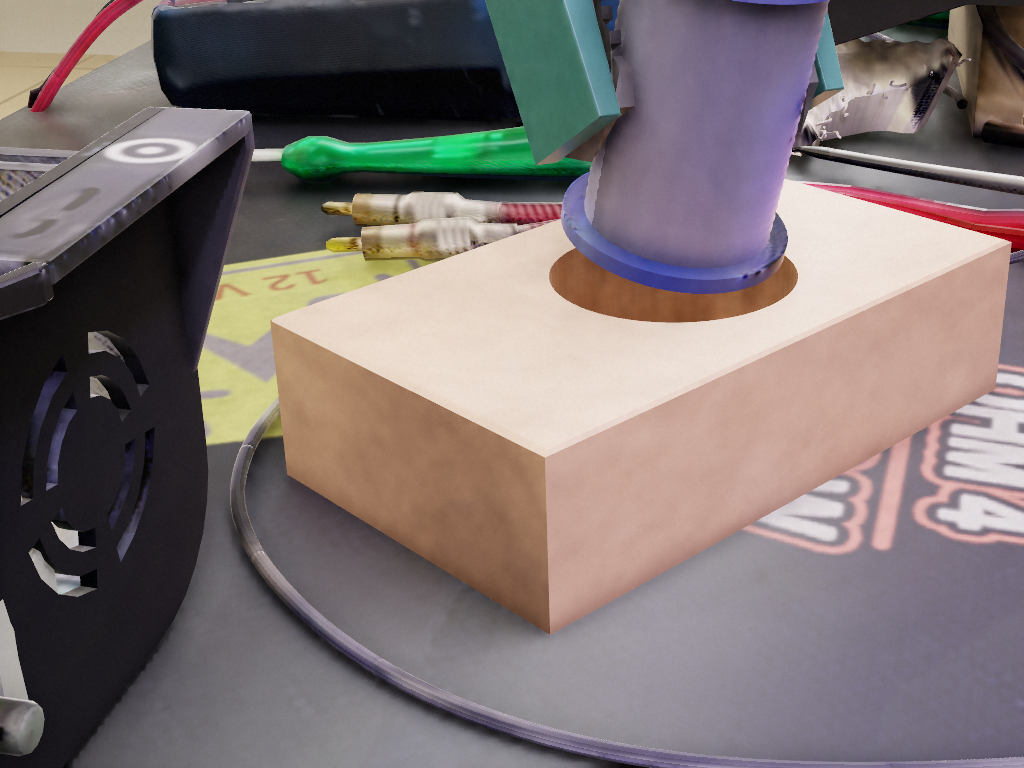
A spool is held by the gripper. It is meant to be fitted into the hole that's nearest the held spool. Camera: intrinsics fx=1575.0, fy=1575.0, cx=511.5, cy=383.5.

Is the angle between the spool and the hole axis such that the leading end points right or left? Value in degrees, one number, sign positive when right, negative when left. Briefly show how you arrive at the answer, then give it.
Leading end at [672, 229]
30 mm back along its center line: [707, 71]
If it were straight, that would be at [674, 58]
The difference has a component of 33.5 px right
At about 6.16 px/mm, that's 33.5 / 6.16 = 5.4 mm
Its back end leans asin(5.4 / 30) = 10° that way, so its leading end points left
Answer: -10

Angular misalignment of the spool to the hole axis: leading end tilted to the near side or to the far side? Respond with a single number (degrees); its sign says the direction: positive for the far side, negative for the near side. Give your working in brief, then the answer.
If it were straight, the spool would be seen about 70° from end-on
It's seen about 60° from end-on
Its back end leans 70 - 60 = 10° to the near side, so its leading end points to the far side
Answer: +10

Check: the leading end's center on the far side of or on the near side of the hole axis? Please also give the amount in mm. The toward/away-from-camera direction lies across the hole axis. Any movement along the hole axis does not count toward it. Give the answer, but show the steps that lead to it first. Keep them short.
Leading end at [672, 229], hole at [672, 272]
Gap along the axis ≈ 8.1 mm
Pushed straight in, it lands at [672, 273]
Its miss has a component of 0.4 px to the near side
Scale that way ≈ 2.13 px/mm
Offset = 0.4 / 2.13 = 0.2 mm
Answer: Near side, 0.2 mm
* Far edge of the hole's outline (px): [672, 229]
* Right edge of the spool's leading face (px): [785, 247]
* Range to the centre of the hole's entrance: 27.9 cm
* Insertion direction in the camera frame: [0.03, 0.90, 0.44]
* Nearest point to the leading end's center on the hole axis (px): [672, 229]
